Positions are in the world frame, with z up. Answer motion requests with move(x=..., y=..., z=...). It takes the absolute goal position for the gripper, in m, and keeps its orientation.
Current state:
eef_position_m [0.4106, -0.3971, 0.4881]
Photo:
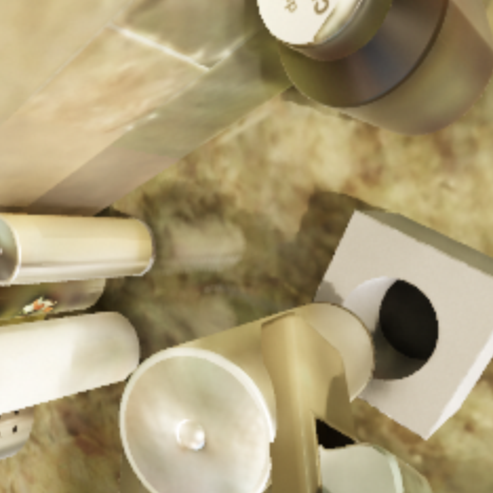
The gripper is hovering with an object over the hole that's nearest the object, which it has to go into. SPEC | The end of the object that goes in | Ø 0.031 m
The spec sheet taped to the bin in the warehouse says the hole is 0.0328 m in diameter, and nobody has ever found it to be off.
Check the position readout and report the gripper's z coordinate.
0.4881 m
